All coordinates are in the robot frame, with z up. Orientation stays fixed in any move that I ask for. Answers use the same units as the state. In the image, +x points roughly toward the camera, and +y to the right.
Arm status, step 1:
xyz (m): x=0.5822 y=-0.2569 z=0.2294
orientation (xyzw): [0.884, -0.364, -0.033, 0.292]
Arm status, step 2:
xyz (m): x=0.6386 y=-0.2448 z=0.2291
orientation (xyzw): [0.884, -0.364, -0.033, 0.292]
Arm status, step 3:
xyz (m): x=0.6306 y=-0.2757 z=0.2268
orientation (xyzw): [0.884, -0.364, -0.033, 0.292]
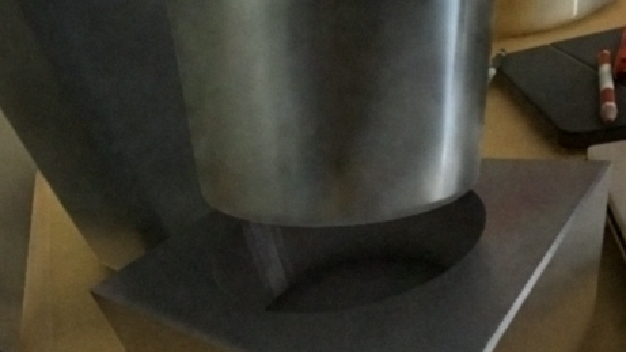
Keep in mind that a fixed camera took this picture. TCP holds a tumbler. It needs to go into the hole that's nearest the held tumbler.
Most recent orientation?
[0.884, -0.364, -0.033, 0.292]
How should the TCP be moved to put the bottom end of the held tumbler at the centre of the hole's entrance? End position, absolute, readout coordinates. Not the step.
x=0.6318 y=-0.2771 z=0.2125
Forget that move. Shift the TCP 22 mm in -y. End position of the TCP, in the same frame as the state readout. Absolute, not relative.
x=0.6306 y=-0.2977 z=0.2268
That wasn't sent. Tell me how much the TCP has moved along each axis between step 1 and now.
x=0.0484 y=-0.0188 z=-0.0026
